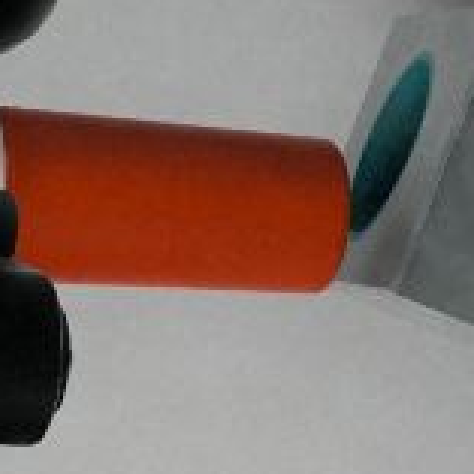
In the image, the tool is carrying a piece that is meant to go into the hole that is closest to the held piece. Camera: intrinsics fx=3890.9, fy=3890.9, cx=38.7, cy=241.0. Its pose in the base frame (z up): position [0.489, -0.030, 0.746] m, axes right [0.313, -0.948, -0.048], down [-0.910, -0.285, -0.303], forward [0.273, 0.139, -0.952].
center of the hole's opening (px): (388, 146)
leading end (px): (325, 216)
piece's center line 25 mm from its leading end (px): (82, 199)
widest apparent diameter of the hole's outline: 187 px
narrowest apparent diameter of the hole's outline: 44 px
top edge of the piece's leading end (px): (334, 138)
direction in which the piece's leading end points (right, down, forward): [0.96, 0.06, 0.28]
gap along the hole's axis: 5.3 mm
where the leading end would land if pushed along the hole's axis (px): (374, 236)

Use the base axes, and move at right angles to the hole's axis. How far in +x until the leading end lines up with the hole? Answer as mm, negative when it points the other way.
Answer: 11.1

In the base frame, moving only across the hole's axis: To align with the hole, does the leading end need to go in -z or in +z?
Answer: -z

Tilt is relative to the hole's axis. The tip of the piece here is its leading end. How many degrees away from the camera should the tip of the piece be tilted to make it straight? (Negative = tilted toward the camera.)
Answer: -8°

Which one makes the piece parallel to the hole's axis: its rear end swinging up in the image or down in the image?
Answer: up

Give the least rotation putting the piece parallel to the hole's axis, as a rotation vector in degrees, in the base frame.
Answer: [-2, 6, -18]

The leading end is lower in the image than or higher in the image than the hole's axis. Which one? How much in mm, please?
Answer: lower, 8.7 mm

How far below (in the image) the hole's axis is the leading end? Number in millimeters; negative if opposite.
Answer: 8.7

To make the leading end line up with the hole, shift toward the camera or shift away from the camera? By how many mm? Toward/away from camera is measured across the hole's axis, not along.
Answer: away, 8.9 mm

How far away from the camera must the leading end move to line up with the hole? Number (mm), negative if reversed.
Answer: 8.9

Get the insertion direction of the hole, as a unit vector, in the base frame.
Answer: [0.00, -0.95, -0.31]
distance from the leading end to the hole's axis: 12.5 mm
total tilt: 19°
